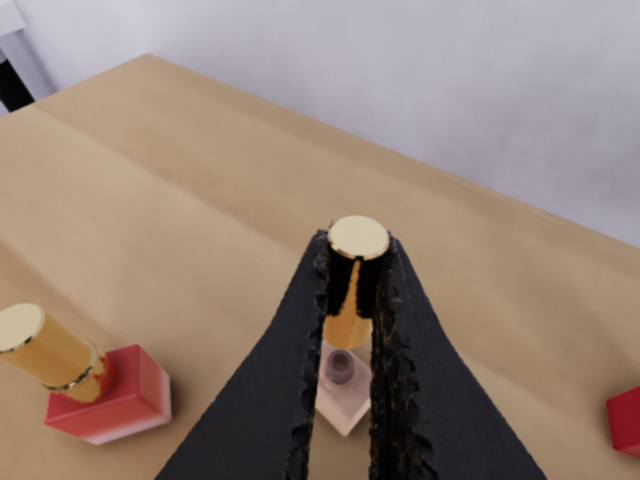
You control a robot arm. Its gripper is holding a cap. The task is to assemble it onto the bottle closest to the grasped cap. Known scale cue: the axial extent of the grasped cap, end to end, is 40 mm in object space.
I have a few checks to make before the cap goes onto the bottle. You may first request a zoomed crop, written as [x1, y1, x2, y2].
[260, 220, 460, 420]
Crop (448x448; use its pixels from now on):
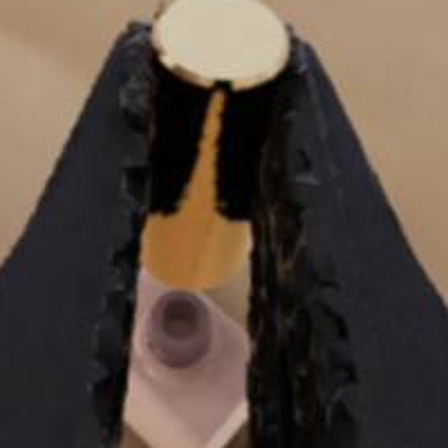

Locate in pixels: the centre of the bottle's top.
[180, 319]

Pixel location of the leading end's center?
[190, 236]

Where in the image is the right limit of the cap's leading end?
[249, 246]

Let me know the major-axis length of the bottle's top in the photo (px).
63

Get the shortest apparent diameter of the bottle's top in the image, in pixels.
59

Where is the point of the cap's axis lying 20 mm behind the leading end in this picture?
[204, 148]

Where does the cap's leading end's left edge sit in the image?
[133, 226]

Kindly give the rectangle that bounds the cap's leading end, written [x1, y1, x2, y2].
[133, 187, 248, 290]

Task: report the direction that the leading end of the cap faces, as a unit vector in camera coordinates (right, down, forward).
[-0.03, 0.70, 0.71]

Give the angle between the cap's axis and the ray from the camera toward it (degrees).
31

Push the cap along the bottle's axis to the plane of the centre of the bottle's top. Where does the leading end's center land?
[180, 314]

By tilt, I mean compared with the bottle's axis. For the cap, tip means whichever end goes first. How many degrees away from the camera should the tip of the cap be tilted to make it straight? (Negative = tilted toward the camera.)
5°

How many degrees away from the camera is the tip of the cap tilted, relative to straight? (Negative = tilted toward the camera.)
-5°

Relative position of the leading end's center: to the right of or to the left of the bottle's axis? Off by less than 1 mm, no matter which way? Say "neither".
neither

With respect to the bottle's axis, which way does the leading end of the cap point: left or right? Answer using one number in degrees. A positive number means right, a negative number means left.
0

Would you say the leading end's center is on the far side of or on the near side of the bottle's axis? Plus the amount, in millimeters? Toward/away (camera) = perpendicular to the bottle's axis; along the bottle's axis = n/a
0.8 mm to the far side

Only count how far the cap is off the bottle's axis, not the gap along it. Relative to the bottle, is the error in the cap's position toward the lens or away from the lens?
Away from the lens

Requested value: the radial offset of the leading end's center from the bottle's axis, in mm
0.8
